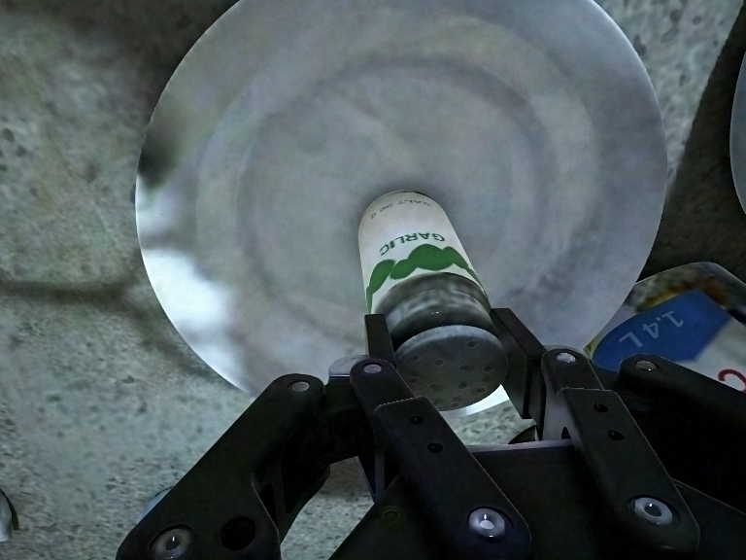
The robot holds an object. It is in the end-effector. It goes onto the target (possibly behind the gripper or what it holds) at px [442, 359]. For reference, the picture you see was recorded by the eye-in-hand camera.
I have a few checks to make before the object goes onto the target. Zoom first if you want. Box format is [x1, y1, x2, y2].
[330, 280, 530, 480]
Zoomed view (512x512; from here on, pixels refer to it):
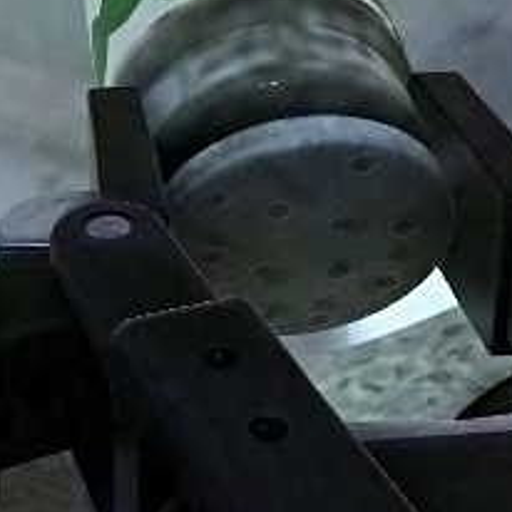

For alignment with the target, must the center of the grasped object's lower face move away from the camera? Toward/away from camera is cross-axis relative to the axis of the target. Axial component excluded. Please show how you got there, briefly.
Leading end at [295, 217], target at [286, 202]
Gap along the axis ≈ 5.1 mm
Pushed straight on, it lands at [287, 191]
Its miss has a component of 11.1 px toward the camera
Scale that way ≈ 5.6 px/mm
Offset = 11.1 / 5.6 = 2.0 mm
=> Yes

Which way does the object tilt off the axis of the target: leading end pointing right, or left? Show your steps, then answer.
Leading end at [295, 217]
10 mm back along its center line: [311, 282]
If it were straight, that would be at [313, 274]
The difference has a component of 3.6 px left
At about 8.28 px/mm, that's 3.6 / 8.28 = 0.4 mm
Its rear end leans asin(0.4 / 10) = 2° that way, so its leading end points right
=> Right

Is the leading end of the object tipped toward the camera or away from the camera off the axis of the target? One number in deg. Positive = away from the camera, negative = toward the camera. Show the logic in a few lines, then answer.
If it were straight, the object would be seen about 45° from end-on
It's seen about 52° from end-on
Its rear end leans 52 - 45 = 7° away from the camera, so its leading end points toward the camera
=> -7
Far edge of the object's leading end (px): [322, 301]
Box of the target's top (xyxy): [134, 78, 439, 312]
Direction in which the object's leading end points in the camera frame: [-0.08, -0.65, 0.76]
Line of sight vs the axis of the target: 44 deg
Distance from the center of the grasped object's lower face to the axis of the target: 2.1 mm
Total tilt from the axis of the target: 8 deg
